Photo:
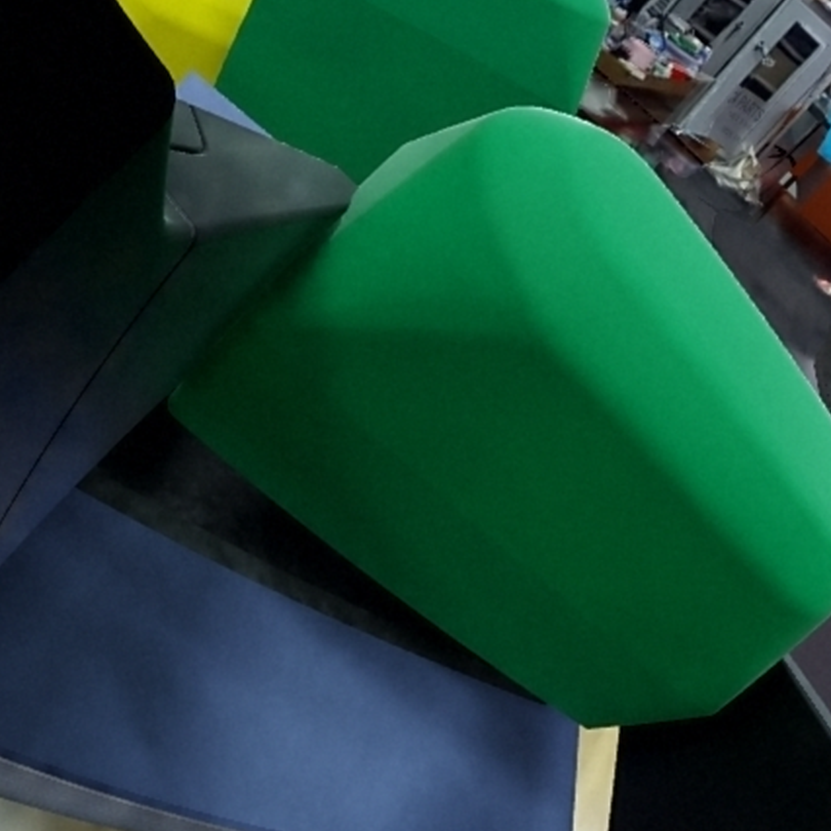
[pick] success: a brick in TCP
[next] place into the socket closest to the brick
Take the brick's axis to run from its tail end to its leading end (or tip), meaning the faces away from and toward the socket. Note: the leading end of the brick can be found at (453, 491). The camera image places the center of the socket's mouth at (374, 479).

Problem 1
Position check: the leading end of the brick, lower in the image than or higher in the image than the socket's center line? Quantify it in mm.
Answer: lower, 4.8 mm

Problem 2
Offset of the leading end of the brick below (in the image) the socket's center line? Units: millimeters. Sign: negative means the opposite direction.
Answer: 4.8

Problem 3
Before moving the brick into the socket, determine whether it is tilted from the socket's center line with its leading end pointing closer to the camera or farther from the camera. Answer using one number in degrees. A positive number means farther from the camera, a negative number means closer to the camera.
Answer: 5

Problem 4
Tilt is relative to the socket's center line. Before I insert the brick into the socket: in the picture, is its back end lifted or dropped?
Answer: Lifted

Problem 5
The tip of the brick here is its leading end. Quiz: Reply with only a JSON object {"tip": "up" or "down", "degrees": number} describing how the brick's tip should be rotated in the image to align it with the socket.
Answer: {"tip": "up", "degrees": 3}

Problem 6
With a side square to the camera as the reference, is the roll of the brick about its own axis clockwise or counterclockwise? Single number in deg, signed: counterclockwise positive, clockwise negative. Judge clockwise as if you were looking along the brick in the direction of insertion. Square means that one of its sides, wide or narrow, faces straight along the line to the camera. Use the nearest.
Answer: 34

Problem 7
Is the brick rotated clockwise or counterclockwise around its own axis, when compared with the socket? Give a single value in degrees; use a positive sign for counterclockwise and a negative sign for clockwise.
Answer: -13

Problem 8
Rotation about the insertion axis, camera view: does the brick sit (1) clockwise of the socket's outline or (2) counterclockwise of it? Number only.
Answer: 1

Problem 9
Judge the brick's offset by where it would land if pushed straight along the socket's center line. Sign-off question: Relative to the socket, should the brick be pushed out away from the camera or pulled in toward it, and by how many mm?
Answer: In toward the camera, 2.5 mm

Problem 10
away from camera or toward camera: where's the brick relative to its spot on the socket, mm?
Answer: away from camera, 2.5 mm

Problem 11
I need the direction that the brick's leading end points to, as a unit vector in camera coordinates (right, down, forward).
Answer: [-0.72, 0.32, 0.61]

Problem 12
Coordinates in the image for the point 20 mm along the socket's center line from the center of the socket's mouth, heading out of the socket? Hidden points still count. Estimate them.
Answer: (496, 429)

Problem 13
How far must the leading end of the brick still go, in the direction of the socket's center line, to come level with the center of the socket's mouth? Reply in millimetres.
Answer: 9.1 mm

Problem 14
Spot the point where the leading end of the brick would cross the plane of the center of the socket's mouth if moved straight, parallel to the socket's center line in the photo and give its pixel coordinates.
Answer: (401, 510)
